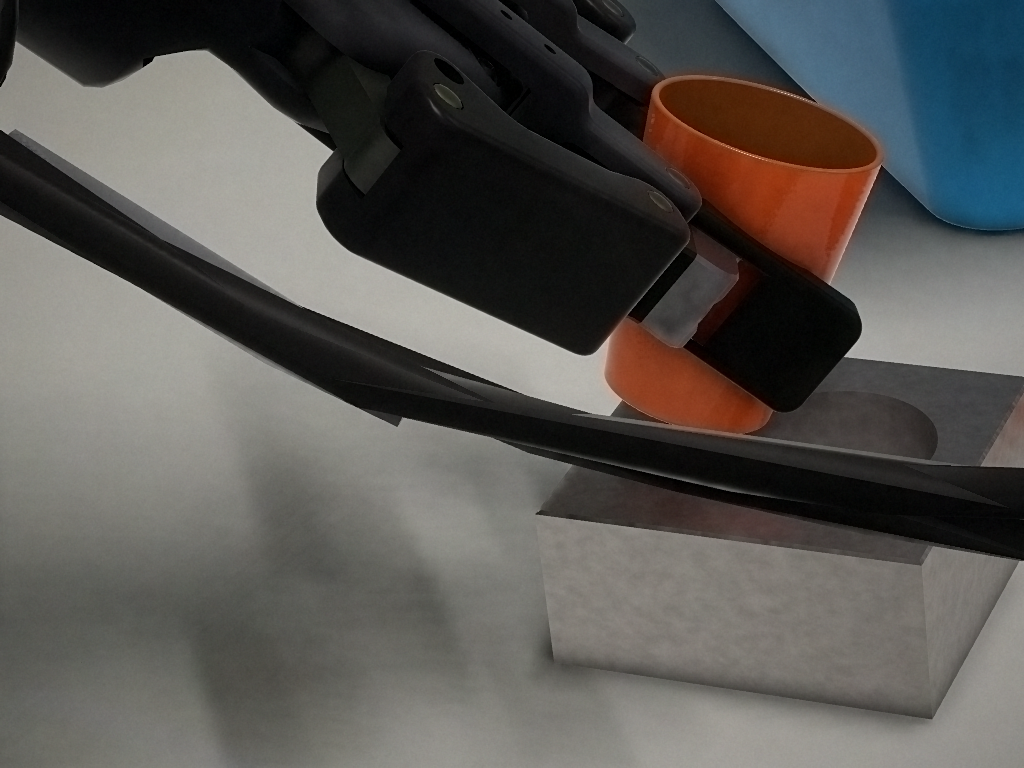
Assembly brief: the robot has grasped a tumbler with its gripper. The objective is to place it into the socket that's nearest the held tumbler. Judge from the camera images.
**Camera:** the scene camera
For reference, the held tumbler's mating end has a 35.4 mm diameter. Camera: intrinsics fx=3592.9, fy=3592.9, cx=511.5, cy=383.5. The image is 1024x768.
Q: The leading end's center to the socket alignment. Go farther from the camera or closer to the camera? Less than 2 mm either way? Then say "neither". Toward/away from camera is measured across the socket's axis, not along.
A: Closer
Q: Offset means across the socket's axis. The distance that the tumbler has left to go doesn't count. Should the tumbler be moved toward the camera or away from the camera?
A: toward the camera
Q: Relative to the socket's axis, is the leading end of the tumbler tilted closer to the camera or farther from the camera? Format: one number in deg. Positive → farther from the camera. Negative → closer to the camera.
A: -7
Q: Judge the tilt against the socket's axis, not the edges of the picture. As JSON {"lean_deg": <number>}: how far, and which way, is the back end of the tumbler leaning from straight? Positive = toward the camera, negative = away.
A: {"lean_deg": -7}
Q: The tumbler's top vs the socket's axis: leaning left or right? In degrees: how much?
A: Right, 21°
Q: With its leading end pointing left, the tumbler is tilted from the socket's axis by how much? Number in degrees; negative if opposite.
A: +21
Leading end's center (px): (685, 396)
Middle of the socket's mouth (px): (832, 443)
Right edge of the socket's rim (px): (937, 434)
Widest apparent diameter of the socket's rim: 211 px
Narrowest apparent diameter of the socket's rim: 107 px
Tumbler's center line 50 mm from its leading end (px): (763, 136)
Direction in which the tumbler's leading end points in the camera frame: [-0.25, 0.89, 0.38]
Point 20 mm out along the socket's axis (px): (824, 344)
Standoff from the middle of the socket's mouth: 9.2 mm
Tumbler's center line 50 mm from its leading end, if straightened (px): (659, 141)
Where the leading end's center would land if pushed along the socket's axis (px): (690, 441)
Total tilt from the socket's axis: 22°
